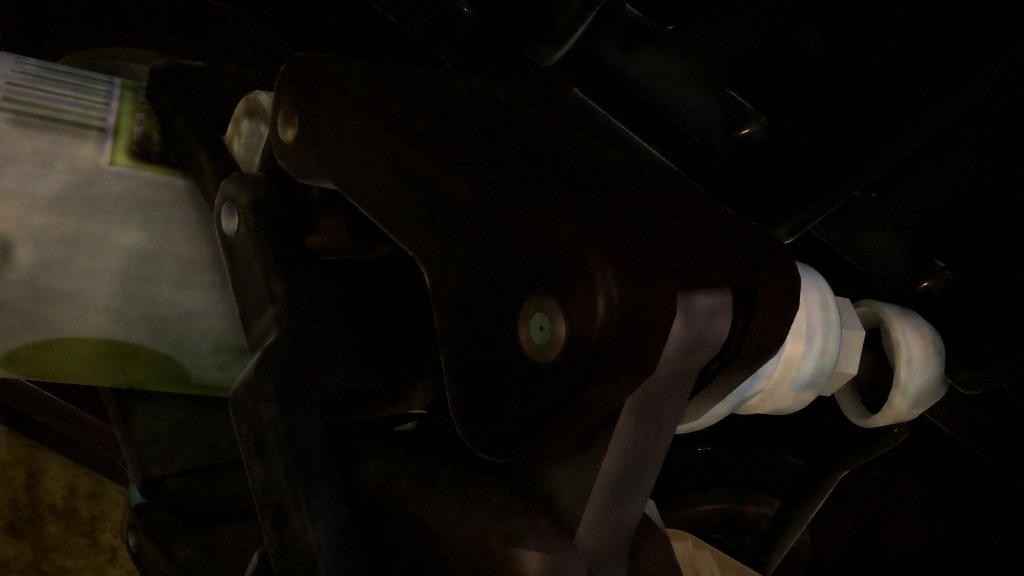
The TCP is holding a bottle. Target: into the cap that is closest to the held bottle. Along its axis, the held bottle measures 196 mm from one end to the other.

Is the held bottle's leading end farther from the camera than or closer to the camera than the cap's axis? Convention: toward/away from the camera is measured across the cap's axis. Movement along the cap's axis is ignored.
Farther
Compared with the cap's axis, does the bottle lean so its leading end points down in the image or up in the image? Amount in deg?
Down, 5 degrees
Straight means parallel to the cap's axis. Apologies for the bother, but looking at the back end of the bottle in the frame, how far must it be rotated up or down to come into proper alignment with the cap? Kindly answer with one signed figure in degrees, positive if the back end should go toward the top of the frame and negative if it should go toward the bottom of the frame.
-5°
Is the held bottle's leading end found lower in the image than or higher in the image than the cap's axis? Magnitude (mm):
Higher, 4 mm
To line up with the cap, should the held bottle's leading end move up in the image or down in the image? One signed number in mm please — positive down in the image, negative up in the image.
4
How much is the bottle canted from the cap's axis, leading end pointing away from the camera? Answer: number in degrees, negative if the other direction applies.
15
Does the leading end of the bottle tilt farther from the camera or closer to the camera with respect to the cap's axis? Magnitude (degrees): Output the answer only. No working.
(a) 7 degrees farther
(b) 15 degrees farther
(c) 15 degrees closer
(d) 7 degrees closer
b
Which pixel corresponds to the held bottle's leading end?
(824, 343)
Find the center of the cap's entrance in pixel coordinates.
(861, 362)
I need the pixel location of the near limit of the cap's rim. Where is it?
(895, 364)
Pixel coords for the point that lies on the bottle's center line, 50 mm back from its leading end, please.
(659, 318)
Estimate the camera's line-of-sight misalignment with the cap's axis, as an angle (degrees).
58 degrees
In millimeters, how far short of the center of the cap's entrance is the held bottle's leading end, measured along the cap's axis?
9 mm
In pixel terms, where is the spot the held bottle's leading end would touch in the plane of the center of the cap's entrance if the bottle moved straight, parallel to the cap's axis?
(855, 345)
